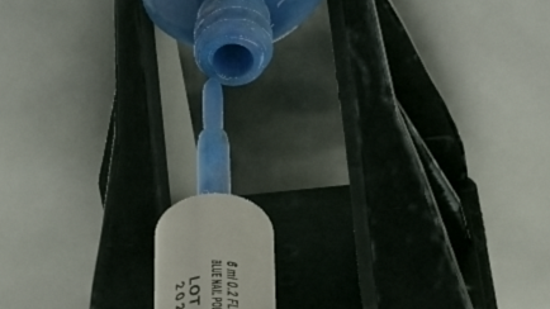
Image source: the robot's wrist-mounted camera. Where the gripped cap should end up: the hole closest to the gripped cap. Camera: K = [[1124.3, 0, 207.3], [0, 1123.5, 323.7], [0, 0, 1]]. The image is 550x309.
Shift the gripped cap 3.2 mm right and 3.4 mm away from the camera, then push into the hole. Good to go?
Not yet. That move goes the wrong way. Shift the gripped cap 3.2 mm right and 3.4 mm towards the camera. Then guide it straight in.
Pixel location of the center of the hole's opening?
x=232, y=60
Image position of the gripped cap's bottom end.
x=212, y=81
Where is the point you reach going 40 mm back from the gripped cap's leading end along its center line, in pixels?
x=214, y=265
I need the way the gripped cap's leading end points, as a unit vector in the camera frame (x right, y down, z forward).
[0.00, -0.77, 0.63]
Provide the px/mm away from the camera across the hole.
5.0
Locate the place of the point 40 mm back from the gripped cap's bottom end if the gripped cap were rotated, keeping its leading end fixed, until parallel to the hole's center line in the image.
x=209, y=271
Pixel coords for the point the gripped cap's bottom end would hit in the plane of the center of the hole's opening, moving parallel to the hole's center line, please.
x=212, y=76
